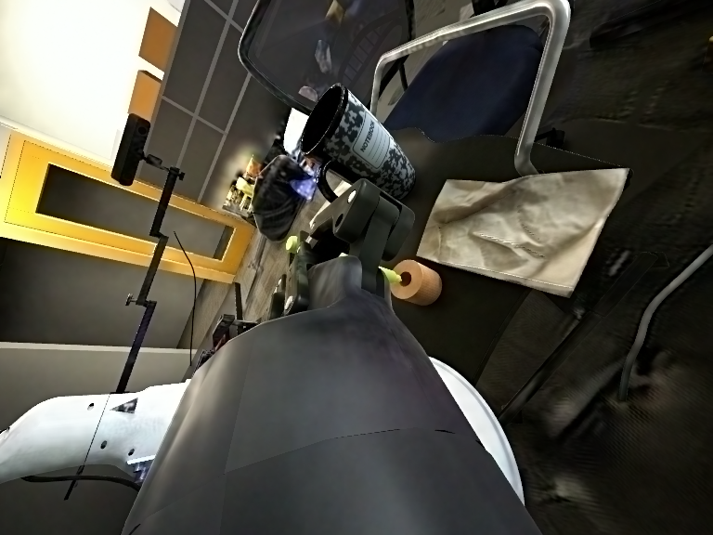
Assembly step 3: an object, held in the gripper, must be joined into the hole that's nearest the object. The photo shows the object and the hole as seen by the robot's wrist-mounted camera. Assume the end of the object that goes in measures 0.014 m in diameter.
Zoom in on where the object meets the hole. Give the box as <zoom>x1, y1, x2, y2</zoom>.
<zoom>340, 220, 440, 320</zoom>
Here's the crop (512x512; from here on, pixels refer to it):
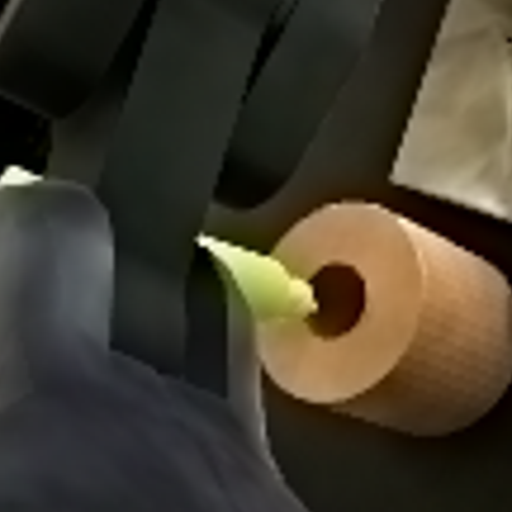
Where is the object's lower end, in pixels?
(315, 308)
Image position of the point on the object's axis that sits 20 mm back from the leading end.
(258, 289)
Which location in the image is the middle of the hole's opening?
(332, 300)
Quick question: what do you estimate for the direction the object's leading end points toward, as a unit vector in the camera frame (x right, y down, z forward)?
[0.73, 0.24, 0.65]
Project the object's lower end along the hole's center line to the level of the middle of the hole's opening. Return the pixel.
(319, 310)
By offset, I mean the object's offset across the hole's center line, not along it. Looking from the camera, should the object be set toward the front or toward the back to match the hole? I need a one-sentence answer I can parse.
It should be set toward the front.
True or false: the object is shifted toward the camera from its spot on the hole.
False
